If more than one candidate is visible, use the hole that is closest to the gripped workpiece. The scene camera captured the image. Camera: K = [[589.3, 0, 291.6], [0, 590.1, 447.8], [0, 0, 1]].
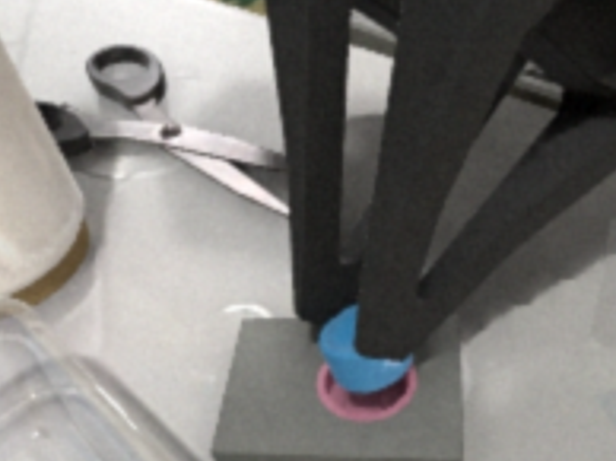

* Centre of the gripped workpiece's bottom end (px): [373, 365]
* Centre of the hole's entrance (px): [366, 380]
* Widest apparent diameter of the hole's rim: 85 px
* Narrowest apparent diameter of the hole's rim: 65 px
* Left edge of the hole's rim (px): [324, 384]
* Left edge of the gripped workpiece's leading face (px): [334, 376]
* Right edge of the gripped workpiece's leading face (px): [413, 355]
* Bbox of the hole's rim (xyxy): [324, 348, 408, 414]
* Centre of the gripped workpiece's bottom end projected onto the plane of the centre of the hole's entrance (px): [373, 373]
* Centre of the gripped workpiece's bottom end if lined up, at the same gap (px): [365, 372]
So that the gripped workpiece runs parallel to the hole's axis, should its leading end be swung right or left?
Left
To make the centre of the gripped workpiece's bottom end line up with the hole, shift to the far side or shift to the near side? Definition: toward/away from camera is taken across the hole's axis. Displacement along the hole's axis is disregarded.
Near side
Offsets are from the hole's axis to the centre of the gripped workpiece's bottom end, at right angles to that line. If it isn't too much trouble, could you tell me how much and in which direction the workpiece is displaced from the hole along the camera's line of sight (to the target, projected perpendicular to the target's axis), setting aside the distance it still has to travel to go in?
1.8 mm away from the camera
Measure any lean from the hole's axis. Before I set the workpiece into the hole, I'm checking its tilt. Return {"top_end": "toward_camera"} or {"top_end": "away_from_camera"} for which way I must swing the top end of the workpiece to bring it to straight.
{"top_end": "toward_camera"}
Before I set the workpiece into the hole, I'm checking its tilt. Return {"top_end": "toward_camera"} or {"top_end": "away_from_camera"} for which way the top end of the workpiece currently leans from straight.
{"top_end": "away_from_camera"}
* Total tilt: 16 degrees
